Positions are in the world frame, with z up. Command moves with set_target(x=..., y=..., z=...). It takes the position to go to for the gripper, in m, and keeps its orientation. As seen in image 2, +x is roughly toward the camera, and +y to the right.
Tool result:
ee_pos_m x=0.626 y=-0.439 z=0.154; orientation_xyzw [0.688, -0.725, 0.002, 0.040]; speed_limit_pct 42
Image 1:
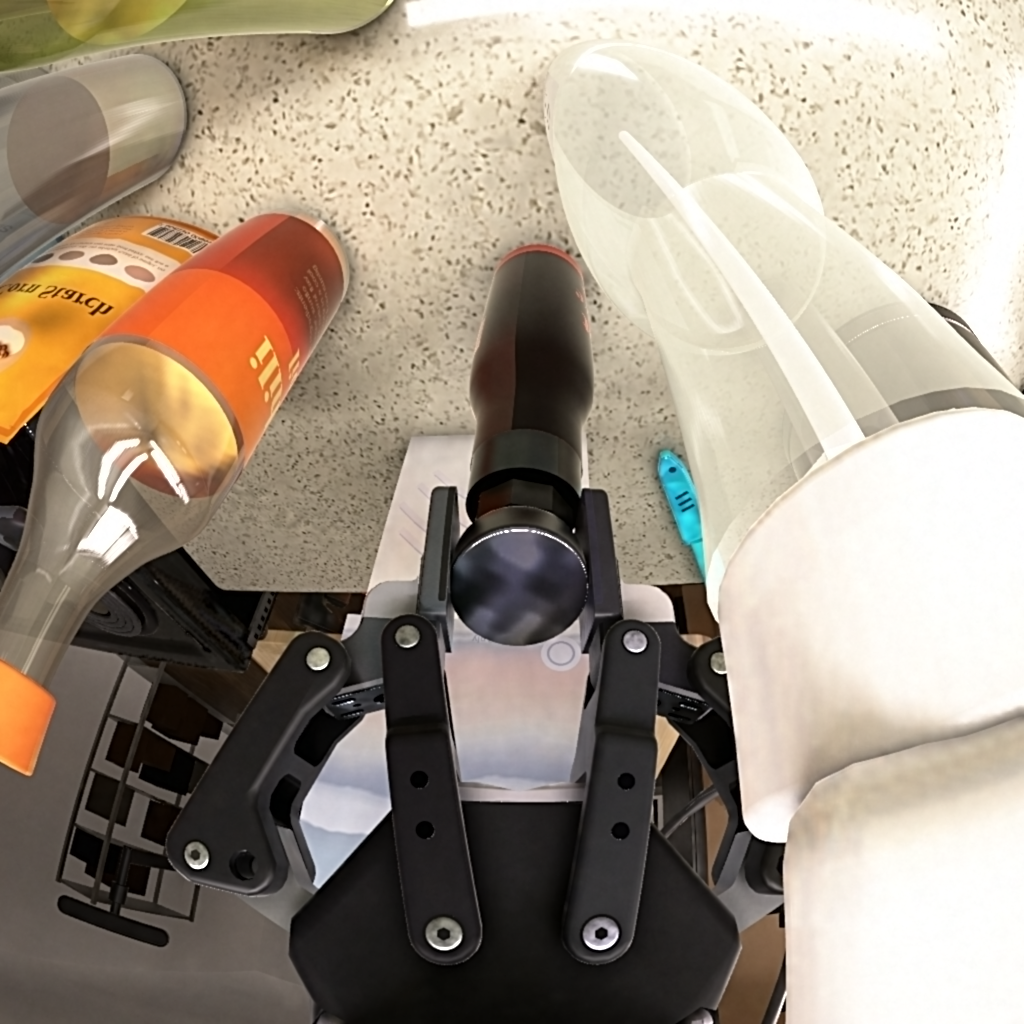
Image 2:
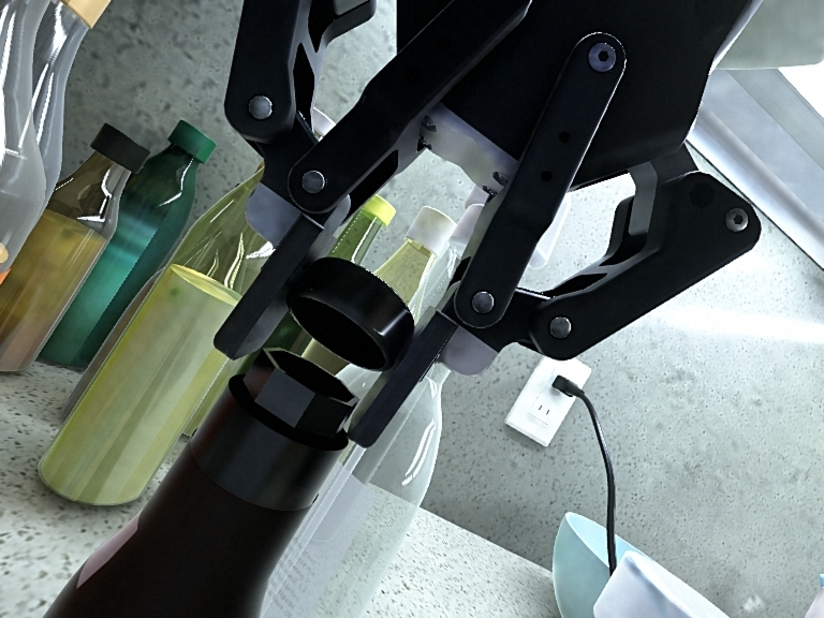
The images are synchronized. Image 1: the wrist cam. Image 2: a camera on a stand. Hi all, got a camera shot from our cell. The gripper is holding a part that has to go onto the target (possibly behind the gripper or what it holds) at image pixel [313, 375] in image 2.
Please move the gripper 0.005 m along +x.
set_target(x=0.631, y=-0.439, z=0.154)
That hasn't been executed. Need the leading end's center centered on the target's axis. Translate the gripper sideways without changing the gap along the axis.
set_target(x=0.629, y=-0.439, z=0.154)
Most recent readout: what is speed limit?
42%
